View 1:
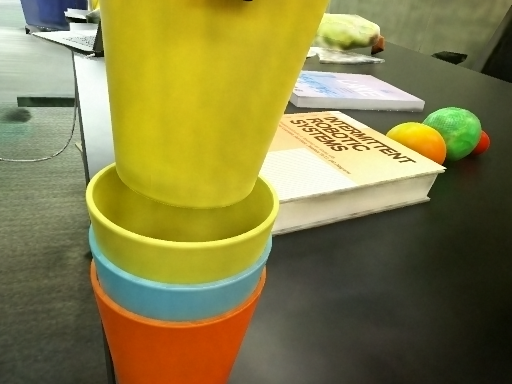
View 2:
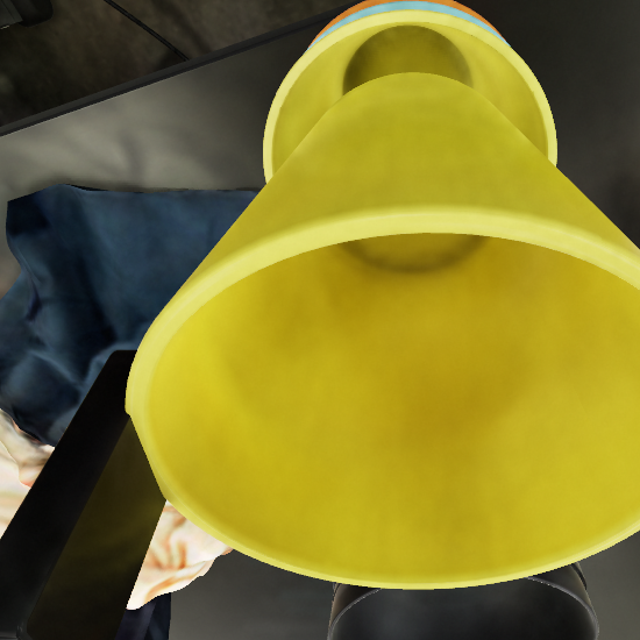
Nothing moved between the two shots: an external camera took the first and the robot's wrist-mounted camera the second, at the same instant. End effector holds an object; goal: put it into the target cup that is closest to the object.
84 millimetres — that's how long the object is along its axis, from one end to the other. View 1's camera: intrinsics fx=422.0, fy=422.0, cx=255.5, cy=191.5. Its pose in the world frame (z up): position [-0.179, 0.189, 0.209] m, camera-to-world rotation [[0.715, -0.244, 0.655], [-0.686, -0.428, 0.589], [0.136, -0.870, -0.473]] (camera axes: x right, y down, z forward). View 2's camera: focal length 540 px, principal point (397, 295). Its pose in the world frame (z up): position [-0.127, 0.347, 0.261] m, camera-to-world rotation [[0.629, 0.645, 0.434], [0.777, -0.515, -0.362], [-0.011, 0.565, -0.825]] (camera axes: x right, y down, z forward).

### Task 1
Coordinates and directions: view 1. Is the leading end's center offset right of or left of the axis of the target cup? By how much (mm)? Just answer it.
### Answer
Left, 0.4 mm
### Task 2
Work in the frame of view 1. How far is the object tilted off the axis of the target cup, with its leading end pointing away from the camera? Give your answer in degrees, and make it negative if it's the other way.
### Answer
-0.3
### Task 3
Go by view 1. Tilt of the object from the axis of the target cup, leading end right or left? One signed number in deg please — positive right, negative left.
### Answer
-4.1
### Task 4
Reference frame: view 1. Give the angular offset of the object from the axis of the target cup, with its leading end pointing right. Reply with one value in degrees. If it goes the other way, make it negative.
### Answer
-4.1
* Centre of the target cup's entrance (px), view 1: (186, 189)
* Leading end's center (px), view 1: (186, 175)
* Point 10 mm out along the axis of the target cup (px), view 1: (188, 168)
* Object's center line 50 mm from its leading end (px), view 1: (205, 51)
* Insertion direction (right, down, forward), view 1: [-0.14, 0.87, 0.47]
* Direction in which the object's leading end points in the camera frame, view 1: [-0.21, 0.87, 0.46]
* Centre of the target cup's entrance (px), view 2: (409, 174)
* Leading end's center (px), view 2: (411, 182)
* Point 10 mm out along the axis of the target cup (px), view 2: (409, 189)
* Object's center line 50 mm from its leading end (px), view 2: (415, 305)
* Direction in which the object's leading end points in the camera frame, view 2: [0.00, -0.62, 0.78]
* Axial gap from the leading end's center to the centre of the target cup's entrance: 6.7 mm
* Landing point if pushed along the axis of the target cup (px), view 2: (411, 172)
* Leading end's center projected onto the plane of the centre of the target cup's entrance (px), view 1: (185, 189)
